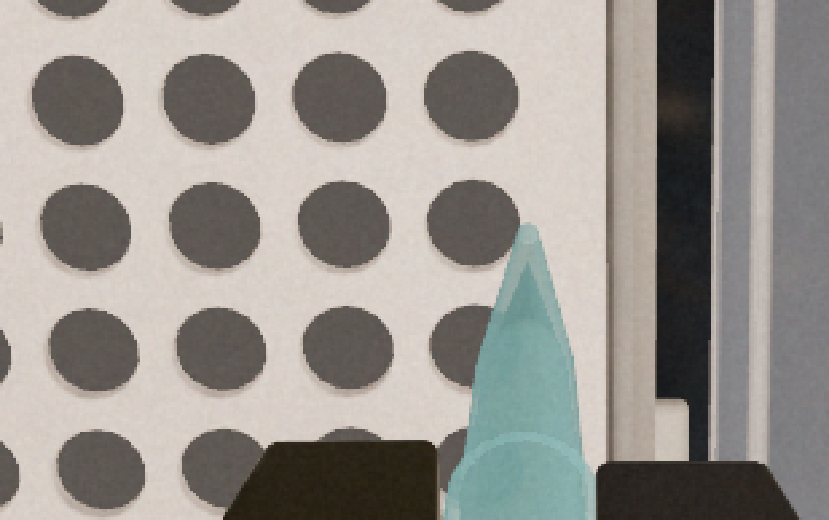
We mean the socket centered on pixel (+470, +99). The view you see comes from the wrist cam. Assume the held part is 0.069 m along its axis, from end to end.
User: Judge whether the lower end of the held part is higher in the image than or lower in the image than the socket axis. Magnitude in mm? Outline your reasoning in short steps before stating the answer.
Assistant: Leading end at x=528, y=233, socket at x=470, y=99
Gap along the axis ≈ 19.6 mm
Pushed straight in, it lands at x=528, y=175
Its miss has a component of 76.2 px toward the bottom of the picture
Scale that way ≈ 12.2 px/mm
Offset = 76.2 / 12.2 = 6.2 mm
=> Lower, 6.2 mm
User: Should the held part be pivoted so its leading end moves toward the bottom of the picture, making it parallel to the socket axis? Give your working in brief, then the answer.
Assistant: Leading end at x=528, y=233
50 mm back along its center line: x=523, y=479
If it were straight, that would be at x=527, y=452
The difference has a component of 26.9 px toward the bottom of the picture
At about 17.21 px/mm, that's 26.9 / 17.21 = 1.6 mm
Its rear end leans asin(1.6 / 50) = 2° that way, so its leading end points toward the top of the picture
=> Yes
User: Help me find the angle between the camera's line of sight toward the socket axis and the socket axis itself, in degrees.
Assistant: 11°
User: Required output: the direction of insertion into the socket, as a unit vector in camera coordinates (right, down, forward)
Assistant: [0.01, -0.29, 0.96]
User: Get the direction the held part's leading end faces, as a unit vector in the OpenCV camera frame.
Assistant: [0.01, -0.32, 0.95]
